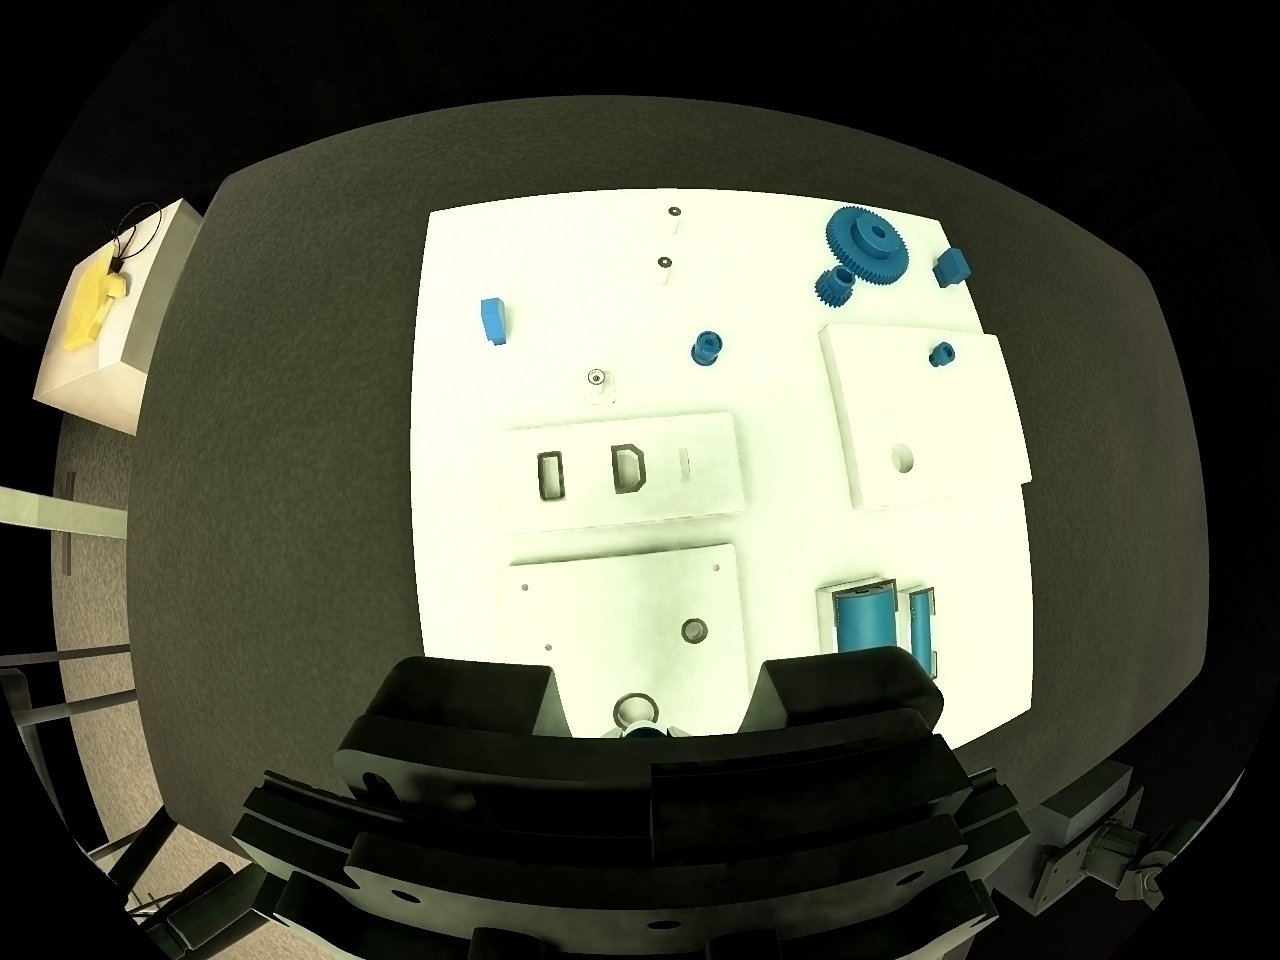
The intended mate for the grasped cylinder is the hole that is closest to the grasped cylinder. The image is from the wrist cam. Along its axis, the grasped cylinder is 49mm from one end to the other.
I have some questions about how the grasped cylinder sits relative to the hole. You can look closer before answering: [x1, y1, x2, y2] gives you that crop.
[560, 640, 690, 770]
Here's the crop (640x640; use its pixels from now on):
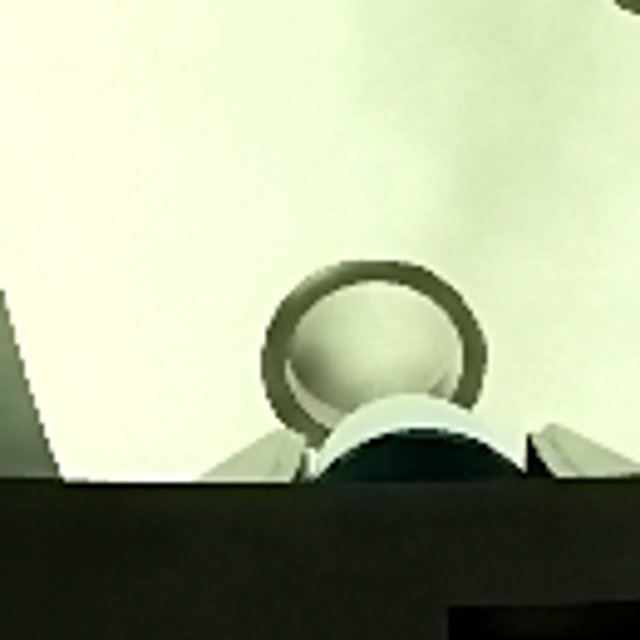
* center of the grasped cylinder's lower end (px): (411, 488)
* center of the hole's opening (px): (374, 363)
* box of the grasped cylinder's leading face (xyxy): [312, 394, 510, 581]
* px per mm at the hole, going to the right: 10.4
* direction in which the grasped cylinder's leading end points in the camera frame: [-0.01, 0.46, 0.89]
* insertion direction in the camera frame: [-0.07, 0.16, 0.98]
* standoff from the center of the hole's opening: 36.5 mm
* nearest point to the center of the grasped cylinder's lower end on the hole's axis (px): (403, 507)
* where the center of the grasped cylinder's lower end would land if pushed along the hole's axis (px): (381, 347)

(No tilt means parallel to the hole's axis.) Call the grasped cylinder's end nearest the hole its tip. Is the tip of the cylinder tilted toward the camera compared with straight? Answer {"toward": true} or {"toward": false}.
{"toward": false}

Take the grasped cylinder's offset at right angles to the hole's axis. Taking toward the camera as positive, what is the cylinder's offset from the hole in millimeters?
1.6 mm

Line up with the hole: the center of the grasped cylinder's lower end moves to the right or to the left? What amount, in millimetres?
1.0 mm left
